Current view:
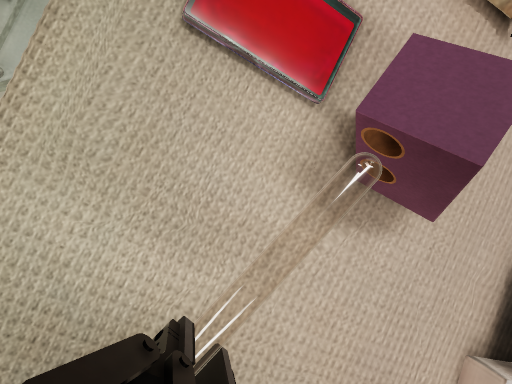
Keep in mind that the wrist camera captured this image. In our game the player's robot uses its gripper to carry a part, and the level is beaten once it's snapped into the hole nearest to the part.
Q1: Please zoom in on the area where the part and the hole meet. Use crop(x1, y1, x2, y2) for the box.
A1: crop(260, 100, 430, 270)
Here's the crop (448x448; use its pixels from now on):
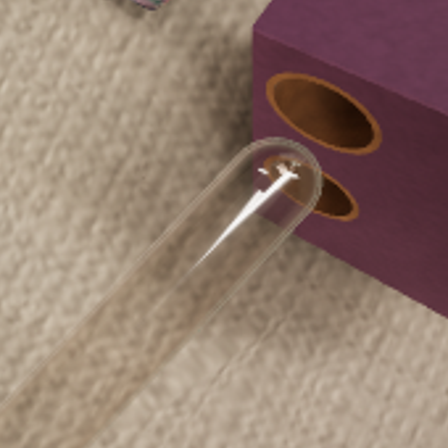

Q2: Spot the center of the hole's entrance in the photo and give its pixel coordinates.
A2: [321, 114]

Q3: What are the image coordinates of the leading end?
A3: [303, 151]

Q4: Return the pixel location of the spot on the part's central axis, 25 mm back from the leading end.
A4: [227, 231]

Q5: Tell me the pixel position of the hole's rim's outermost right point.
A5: [370, 143]

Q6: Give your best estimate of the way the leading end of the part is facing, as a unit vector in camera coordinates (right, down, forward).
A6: [0.70, -0.71, 0.09]

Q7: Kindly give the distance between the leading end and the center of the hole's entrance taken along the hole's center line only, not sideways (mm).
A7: 12.7

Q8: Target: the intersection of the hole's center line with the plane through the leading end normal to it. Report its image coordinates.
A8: [290, 157]

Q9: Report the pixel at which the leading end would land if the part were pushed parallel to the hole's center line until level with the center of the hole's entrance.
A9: [335, 107]

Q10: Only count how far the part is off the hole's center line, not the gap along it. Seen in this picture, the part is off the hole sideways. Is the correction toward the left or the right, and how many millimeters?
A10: Toward the left, 1.5 mm

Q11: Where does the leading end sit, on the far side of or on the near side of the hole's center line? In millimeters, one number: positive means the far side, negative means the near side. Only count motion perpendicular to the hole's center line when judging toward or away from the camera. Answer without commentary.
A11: -6.2

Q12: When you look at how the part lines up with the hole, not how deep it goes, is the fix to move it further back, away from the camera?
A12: Yes

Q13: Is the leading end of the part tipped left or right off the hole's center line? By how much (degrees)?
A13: 7 deg right

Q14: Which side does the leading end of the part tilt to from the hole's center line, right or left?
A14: Right
